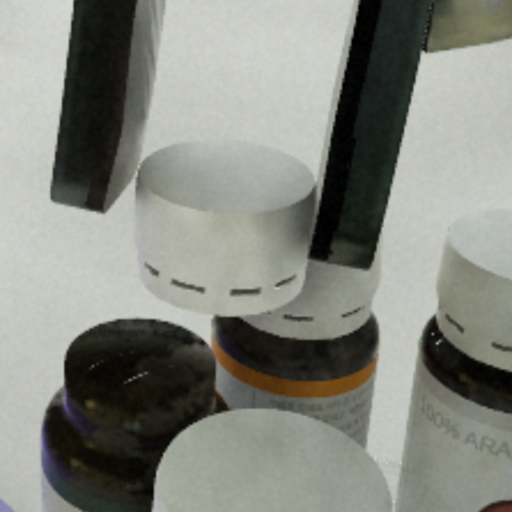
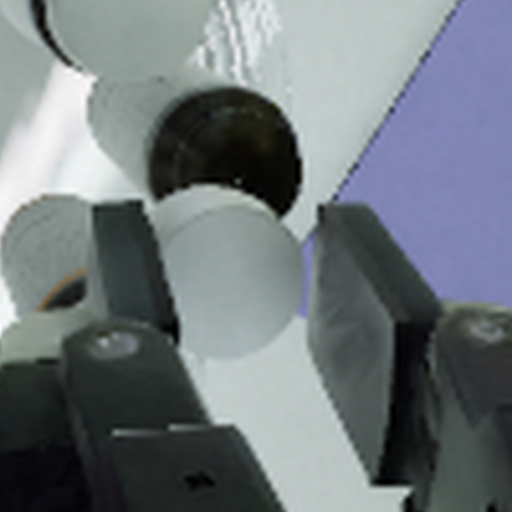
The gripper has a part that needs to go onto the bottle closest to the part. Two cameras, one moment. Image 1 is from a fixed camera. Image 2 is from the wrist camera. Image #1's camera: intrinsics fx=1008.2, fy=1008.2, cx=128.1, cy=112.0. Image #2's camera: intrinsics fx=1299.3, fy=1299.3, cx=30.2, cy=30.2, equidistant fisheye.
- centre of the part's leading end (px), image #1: (220, 271)
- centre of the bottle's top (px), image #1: (140, 360)
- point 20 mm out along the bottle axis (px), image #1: (144, 211)
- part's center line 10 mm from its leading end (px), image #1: (224, 198)
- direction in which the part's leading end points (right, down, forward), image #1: [-0.02, 0.93, 0.36]
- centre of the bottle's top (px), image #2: (243, 177)
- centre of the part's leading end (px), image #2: (202, 258)
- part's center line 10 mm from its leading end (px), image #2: (221, 277)
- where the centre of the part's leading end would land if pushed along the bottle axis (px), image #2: (188, 244)
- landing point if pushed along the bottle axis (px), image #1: (217, 325)
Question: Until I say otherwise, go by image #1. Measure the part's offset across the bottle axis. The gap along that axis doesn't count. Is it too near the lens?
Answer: No
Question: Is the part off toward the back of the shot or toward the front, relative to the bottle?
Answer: Toward the back
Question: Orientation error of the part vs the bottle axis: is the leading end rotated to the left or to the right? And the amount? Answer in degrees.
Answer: 0°
